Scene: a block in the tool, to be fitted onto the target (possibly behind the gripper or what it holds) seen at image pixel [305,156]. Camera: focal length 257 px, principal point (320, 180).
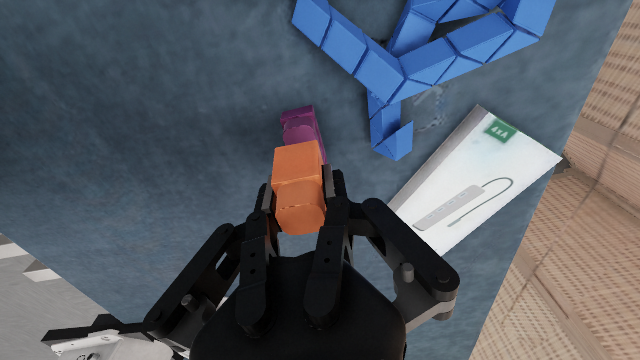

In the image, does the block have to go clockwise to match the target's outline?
No.
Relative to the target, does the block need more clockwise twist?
No.
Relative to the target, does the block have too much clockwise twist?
Yes.
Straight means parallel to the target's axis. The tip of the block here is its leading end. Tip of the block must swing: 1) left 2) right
2
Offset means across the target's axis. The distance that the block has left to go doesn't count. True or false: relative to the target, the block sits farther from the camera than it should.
False
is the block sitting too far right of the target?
yes
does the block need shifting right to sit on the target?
no
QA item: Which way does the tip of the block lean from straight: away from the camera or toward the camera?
The tip leans 7.1° toward the camera.
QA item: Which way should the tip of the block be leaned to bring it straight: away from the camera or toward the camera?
The tip should be leaned 7.1° away from the camera.
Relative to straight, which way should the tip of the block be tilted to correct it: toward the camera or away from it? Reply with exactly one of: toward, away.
away
